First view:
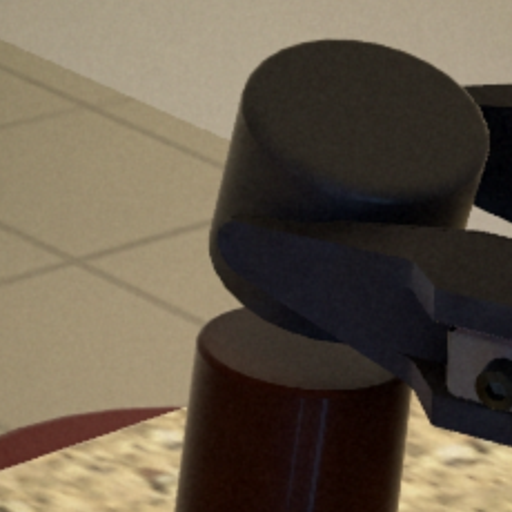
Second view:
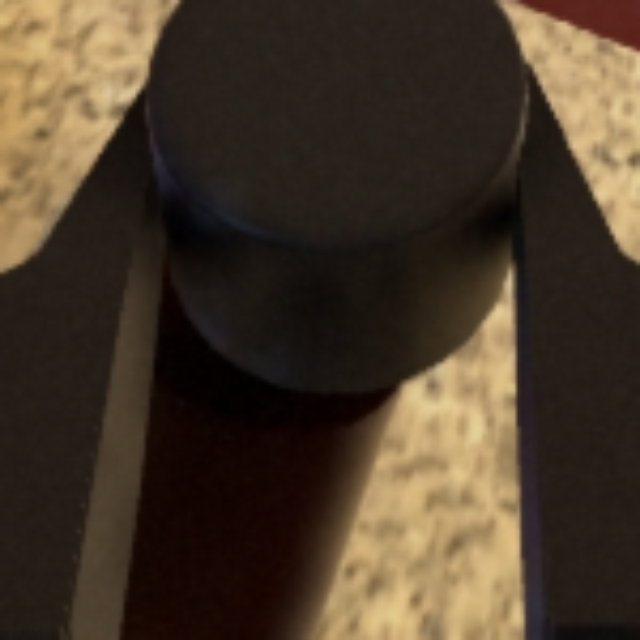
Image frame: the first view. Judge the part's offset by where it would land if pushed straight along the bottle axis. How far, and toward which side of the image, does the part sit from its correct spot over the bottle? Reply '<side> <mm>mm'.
right 1.5mm
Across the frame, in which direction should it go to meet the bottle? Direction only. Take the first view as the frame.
left
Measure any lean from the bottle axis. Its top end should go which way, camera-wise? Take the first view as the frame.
Away from the camera.
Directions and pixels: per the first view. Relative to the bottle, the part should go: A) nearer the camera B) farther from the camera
A
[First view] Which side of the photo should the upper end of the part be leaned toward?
The left.
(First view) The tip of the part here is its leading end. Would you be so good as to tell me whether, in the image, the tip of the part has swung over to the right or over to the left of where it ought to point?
It has swung 6° over to the left.
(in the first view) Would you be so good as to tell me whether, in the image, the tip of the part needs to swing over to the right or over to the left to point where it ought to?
It needs to swing 6° over to the right.
